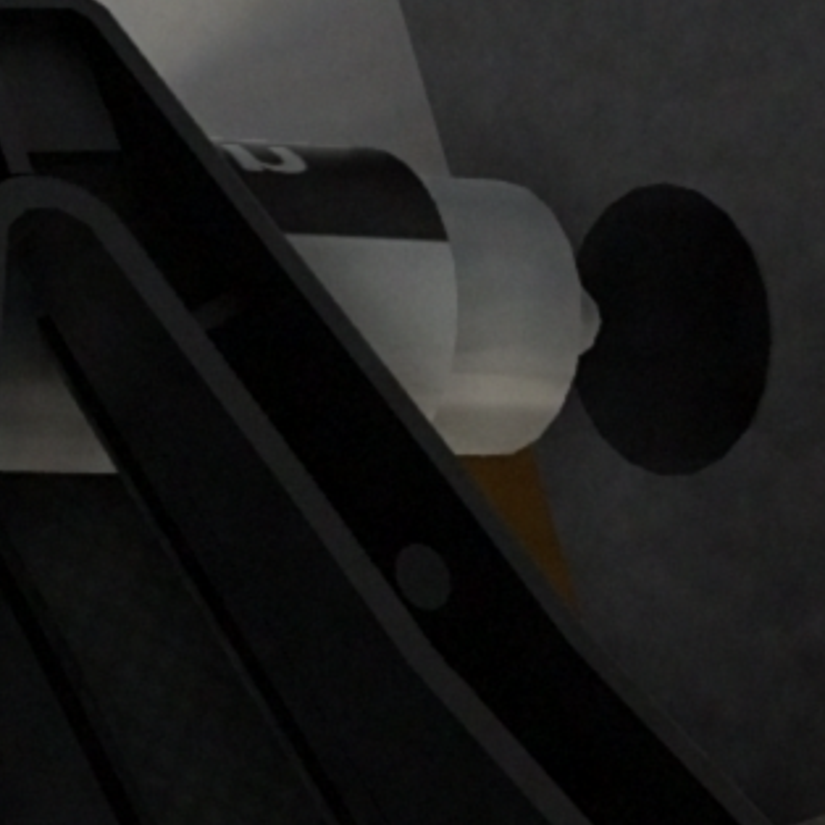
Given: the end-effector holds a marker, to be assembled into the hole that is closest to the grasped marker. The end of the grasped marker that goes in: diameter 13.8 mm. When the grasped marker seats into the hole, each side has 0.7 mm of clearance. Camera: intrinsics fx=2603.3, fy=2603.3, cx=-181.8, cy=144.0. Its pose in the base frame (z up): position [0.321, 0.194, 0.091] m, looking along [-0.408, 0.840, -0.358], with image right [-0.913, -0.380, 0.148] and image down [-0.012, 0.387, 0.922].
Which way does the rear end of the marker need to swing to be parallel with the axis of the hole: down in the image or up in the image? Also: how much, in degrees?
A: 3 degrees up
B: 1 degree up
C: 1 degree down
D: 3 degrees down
D
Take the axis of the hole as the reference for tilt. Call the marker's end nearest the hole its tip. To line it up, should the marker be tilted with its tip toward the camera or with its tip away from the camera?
Tilt it 2° with its tip away from the camera.
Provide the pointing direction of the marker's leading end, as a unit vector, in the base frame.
[-1.00, -0.01, 0.06]
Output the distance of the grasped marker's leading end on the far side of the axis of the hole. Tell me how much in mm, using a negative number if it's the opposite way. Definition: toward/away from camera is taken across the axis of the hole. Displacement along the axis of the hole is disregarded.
0.6
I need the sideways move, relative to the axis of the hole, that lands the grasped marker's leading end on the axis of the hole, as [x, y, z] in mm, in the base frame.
[0.0, -0.4, 0.6]
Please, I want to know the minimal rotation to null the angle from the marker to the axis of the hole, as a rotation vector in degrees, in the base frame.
[0, -3, -1]
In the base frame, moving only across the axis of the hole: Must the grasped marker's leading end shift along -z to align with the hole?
no
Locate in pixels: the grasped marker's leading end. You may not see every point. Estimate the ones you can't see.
[590, 321]
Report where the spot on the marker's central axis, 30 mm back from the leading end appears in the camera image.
[74, 300]
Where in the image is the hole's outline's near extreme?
[771, 327]
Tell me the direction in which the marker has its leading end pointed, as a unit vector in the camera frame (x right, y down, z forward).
[0.92, 0.06, 0.38]
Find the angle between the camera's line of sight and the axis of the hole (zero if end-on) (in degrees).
48 degrees
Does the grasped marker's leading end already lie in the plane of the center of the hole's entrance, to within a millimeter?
no
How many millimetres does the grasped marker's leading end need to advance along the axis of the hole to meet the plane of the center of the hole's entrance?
4.3 mm
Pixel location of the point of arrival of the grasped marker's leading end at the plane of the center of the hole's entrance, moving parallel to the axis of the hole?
[654, 320]
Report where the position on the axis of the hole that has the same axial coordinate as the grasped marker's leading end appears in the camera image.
[598, 330]
